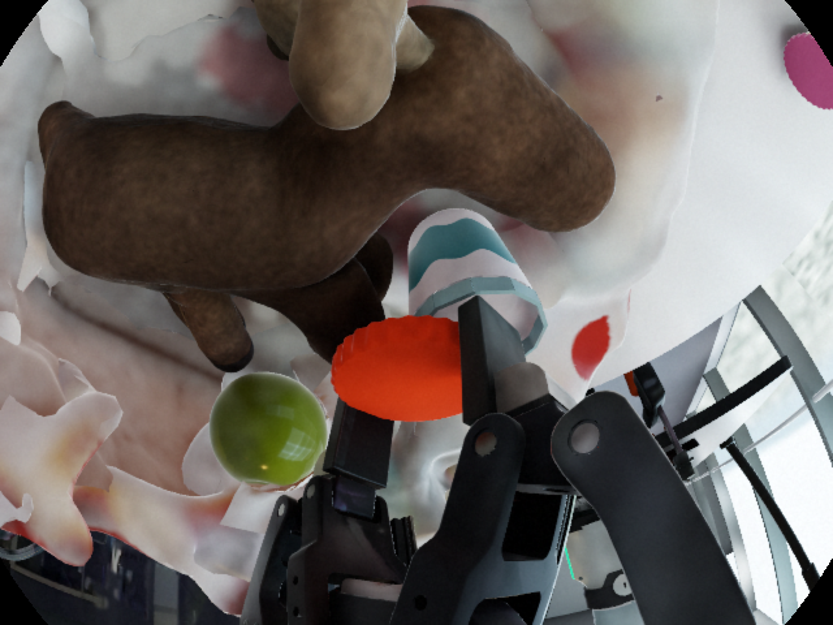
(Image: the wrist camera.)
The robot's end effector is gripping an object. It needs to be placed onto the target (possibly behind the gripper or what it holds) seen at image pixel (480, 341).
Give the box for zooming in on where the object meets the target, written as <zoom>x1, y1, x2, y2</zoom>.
<zoom>180, 130, 650, 600</zoom>
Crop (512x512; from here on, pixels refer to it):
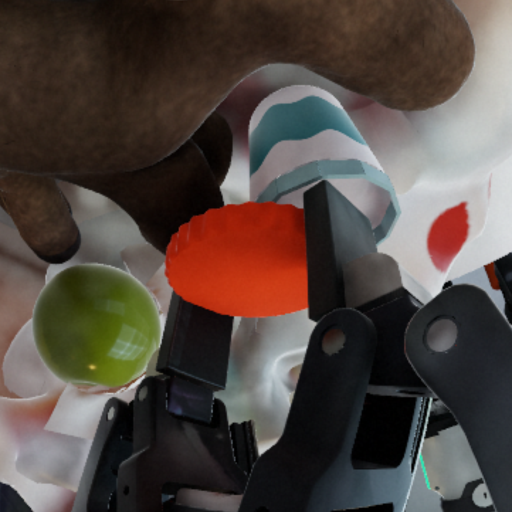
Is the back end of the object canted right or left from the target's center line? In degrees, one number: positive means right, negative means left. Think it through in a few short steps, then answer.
Leading end at [256, 258]
10 mm back along its center line: [257, 289]
If it were straight, that would be at [260, 288]
The difference has a component of 2.7 px left
At about 3.62 px/mm, that's 2.7 / 3.62 = 0.7 mm
Its back end leans asin(0.7 / 10) = 4° that way, so its leading end points right
Final answer: -4
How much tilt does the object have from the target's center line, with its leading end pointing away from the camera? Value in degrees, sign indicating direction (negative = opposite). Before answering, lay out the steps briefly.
If it were straight, the object would be seen about 57° from end-on
It's seen about 58° from end-on
Its back end leans 58 - 57 = 1° away from the camera, so its leading end points towards the camera
Final answer: -1
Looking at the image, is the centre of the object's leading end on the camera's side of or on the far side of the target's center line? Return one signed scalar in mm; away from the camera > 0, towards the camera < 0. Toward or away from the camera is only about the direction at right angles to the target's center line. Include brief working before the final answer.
Leading end at [256, 258], target at [327, 230]
Gap along the axis ≈ 4.4 mm
Pushed straight on, it lands at [255, 246]
Its miss has a component of 2.0 px away from the camera
Scale that way ≈ 1.97 px/mm
Offset = 2.0 / 1.97 = 1.0 mm
Final answer: 1.0
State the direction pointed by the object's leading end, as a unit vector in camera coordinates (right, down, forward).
[-0.03, -0.74, 0.67]
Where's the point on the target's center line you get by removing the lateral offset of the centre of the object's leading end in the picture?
[331, 242]
